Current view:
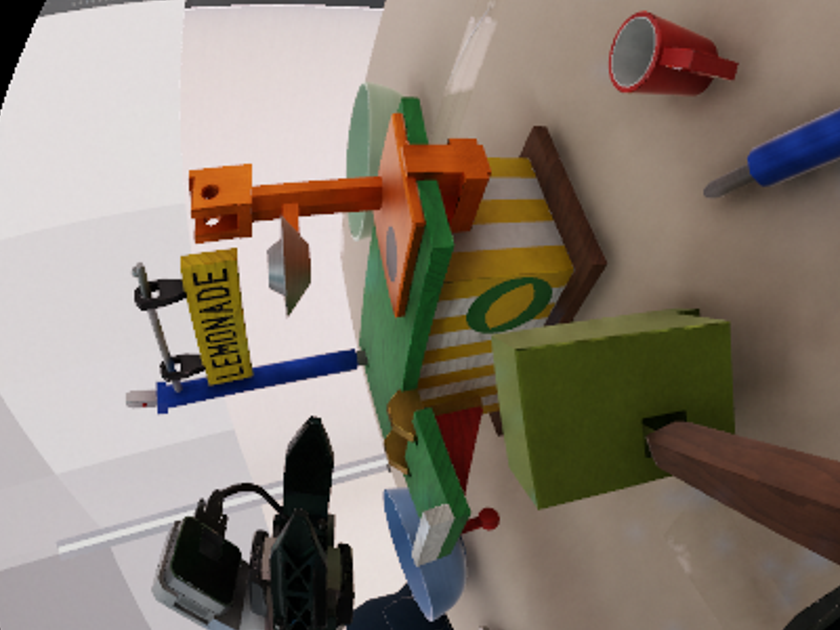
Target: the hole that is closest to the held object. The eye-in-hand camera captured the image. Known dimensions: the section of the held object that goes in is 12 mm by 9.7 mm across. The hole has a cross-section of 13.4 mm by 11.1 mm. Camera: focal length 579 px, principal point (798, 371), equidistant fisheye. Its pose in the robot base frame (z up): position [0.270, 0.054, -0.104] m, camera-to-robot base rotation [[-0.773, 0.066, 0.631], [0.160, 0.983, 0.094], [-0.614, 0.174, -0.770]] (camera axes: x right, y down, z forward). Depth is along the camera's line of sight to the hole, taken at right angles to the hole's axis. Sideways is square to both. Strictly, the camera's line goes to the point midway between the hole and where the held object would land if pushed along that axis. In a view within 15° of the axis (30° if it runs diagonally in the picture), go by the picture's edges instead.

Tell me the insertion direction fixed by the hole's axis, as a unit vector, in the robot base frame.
[0.96, -0.17, -0.23]
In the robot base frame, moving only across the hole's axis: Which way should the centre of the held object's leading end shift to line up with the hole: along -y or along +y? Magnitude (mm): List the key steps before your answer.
Move toward the bottom of the picture ≈ -1.7 mm, along [0.28, 0.76, 0.59]
Move to the far side ≈ 5.5 mm, along [-0.07, 0.62, -0.78]
y: -1.7 × 0.76 + 5.5 × 0.62 = 2.1 mm
Answer: +y, 2.1 mm
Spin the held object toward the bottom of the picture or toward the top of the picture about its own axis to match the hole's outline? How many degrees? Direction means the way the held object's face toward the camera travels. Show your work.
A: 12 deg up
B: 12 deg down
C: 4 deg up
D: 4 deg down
Across its leading end, its midline runs from (659, 428) to (667, 451)
Matched to the hole, that would run from (662, 427) to (665, 452)
So it's rolled about 12° toward the bottom of the picture
Answer: A
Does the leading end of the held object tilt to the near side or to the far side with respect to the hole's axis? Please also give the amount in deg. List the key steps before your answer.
Leading end at (663, 440)
50 mm back along its center line: (795, 494)
If it were straight, that would be at (786, 506)
The difference has a component of 3.1 px to the far side
At about 3.94 px/mm, that's 3.1 / 3.94 = 0.8 mm
Its rear end leans asin(0.8 / 50) = 1° that way, so its leading end points to the near side
Answer: near side, 1 deg
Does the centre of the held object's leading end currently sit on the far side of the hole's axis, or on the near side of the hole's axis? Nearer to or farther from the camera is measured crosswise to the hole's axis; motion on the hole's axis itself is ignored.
near side
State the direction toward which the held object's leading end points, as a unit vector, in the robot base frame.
[0.97, -0.14, -0.18]
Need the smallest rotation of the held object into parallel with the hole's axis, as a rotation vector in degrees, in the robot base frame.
[0, 3, -2]
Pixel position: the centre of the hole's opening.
(665, 433)
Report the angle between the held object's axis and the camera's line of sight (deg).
31 deg
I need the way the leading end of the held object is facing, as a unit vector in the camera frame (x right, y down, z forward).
[-0.66, -0.11, 0.74]
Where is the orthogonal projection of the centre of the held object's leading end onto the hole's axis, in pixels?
(683, 443)
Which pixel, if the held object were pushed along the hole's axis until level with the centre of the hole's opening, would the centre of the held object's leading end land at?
(647, 430)
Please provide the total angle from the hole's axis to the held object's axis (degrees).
3 deg
